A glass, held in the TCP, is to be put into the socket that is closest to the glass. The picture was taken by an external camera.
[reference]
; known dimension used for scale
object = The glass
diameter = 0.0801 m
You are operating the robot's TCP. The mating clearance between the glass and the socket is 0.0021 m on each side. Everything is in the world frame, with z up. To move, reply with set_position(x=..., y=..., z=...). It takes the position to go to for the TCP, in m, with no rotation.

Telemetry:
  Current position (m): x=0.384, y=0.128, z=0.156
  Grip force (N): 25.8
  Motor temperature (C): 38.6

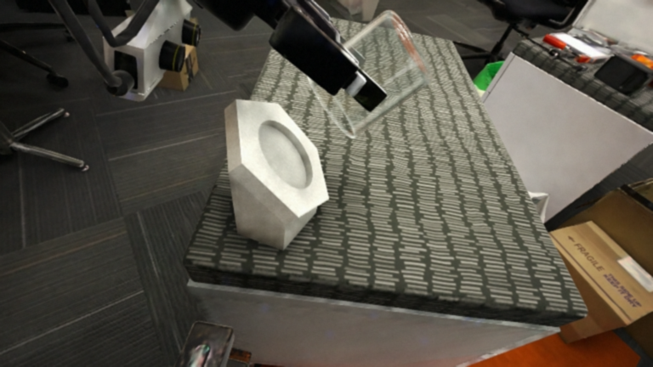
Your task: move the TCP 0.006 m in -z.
set_position(x=0.384, y=0.128, z=0.150)
